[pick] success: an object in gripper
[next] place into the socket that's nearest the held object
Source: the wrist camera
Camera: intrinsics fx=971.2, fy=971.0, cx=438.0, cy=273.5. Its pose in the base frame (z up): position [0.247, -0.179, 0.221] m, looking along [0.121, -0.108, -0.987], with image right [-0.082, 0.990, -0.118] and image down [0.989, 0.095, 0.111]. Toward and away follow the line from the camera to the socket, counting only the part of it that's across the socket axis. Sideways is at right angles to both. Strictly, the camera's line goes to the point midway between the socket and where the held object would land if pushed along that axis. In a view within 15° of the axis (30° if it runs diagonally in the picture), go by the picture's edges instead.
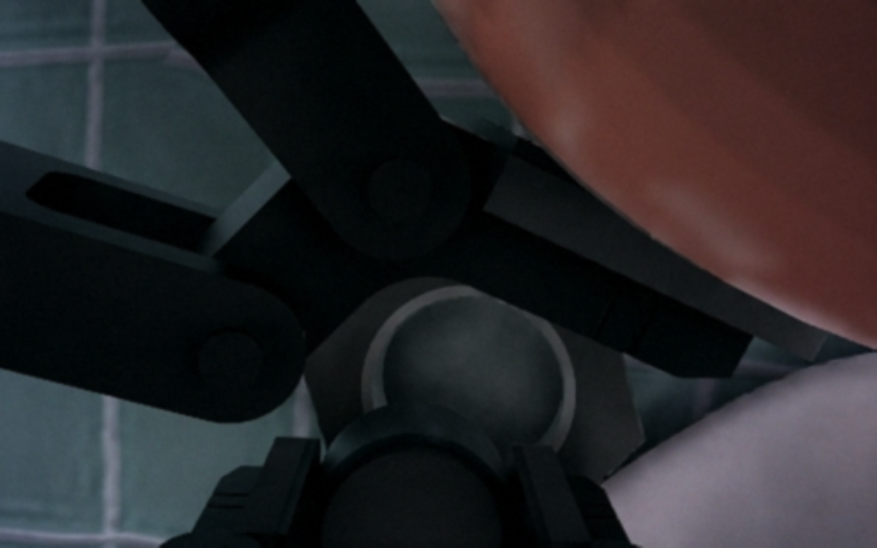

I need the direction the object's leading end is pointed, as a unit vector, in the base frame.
[-0.06, -0.15, -0.99]
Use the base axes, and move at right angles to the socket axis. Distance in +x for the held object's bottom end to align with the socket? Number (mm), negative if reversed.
-16.3
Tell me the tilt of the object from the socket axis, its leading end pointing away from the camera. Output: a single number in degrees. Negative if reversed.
-1
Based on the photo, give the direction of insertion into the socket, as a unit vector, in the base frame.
[0.00, 0.00, -1.00]
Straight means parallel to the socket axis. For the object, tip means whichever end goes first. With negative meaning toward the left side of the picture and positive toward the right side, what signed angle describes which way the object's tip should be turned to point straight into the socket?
+9°
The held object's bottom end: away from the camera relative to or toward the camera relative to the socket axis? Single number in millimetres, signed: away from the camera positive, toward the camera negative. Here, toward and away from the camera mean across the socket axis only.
17.7
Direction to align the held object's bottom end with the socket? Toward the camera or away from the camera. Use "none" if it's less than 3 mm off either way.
Toward
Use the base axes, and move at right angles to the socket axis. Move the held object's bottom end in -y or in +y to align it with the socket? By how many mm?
+y, 7.2 mm
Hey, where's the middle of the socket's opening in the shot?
(467, 392)
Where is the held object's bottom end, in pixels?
(412, 491)
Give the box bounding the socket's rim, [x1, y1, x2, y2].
[372, 296, 564, 485]
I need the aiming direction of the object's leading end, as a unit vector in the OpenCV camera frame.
[-0.03, -0.18, 0.98]
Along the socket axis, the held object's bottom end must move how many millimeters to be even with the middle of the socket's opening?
Unclear when looking along the axis: roughly 0 to 10 mm. A side view would help.
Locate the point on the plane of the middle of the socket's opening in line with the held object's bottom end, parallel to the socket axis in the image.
(415, 483)
